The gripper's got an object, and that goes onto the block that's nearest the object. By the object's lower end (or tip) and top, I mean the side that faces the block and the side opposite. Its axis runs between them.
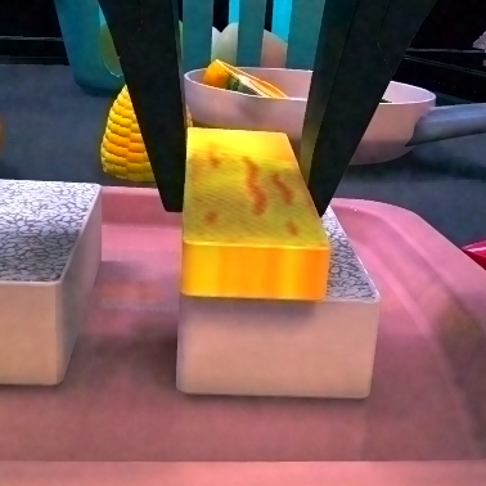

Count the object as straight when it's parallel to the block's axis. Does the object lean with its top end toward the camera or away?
toward
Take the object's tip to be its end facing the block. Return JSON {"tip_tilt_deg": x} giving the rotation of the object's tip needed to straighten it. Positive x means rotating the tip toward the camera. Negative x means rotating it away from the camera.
{"tip_tilt_deg": 3.4}
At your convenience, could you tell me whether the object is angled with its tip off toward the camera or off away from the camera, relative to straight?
Away
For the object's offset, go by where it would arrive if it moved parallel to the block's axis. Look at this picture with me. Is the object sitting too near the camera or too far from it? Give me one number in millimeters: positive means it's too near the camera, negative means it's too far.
+3 mm
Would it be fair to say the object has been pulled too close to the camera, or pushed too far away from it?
pulled
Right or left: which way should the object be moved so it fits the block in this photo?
right
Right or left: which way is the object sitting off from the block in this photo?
left
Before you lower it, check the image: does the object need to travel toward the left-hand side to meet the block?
No
